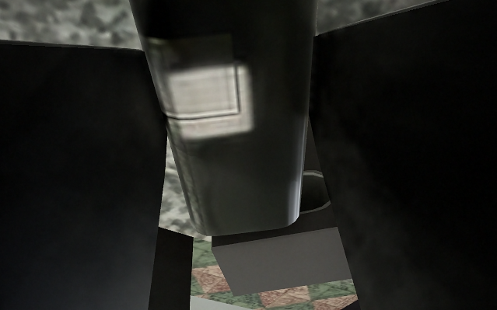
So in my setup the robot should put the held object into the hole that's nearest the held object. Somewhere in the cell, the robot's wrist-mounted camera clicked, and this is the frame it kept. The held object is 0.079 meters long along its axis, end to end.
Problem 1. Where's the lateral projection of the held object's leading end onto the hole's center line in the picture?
(278, 167)
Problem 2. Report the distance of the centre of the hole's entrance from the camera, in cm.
10.1 cm
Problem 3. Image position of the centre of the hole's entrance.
(284, 194)
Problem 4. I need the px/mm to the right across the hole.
3.8
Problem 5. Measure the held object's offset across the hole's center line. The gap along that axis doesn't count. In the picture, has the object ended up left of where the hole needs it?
Yes
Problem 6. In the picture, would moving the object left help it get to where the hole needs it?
No
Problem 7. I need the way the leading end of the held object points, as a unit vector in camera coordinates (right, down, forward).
[0.06, 0.72, 0.70]
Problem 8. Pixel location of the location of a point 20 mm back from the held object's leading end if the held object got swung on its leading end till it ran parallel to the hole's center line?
(224, 148)
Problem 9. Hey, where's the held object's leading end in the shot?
(245, 212)
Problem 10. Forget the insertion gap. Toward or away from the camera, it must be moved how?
Away from the camera
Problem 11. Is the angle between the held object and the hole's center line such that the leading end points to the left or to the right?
Left
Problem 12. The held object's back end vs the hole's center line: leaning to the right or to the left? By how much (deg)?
8° right
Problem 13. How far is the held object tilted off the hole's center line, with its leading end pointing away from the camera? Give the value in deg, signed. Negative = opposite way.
2
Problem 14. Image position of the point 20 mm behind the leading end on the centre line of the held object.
(239, 147)
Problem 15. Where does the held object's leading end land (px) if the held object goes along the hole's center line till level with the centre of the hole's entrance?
(254, 239)
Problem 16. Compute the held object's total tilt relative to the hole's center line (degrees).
8
